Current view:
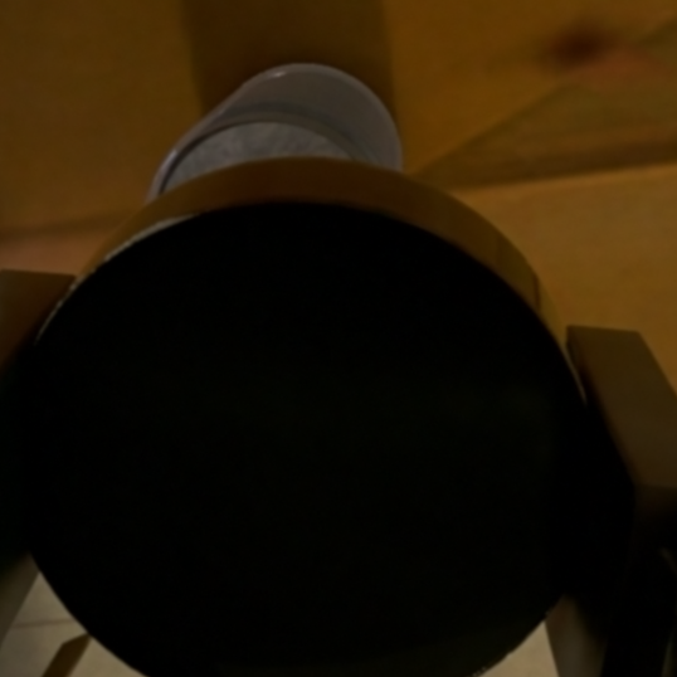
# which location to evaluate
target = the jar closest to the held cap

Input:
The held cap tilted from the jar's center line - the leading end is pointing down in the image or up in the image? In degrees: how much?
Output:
up, 6°

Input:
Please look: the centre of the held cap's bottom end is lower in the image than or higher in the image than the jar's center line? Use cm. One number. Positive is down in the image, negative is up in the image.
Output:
-0.6

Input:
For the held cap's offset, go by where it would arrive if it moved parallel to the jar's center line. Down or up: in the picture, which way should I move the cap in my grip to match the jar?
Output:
down

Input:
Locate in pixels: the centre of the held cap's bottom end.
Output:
[310, 416]

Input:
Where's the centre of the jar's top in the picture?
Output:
[270, 239]

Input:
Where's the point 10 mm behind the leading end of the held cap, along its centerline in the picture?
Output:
[300, 473]

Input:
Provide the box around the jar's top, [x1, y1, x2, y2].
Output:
[155, 122, 385, 350]

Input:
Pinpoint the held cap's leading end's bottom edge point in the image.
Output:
[313, 636]

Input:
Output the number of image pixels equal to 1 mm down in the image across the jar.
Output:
6.2

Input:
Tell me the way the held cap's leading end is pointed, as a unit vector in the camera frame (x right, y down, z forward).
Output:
[0.06, -0.43, 0.90]

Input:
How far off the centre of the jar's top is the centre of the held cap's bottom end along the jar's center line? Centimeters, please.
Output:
Can't tell exactly when looking along the axis: probably 8.3 to 10.5 cm. A side view would settle it.

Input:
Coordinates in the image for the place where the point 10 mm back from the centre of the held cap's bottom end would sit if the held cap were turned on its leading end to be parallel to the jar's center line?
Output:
[302, 460]

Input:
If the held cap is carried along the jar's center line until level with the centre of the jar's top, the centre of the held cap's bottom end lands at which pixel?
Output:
[350, 202]

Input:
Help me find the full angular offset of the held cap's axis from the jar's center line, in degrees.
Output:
6°

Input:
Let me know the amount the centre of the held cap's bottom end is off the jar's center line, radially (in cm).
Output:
1.4 cm
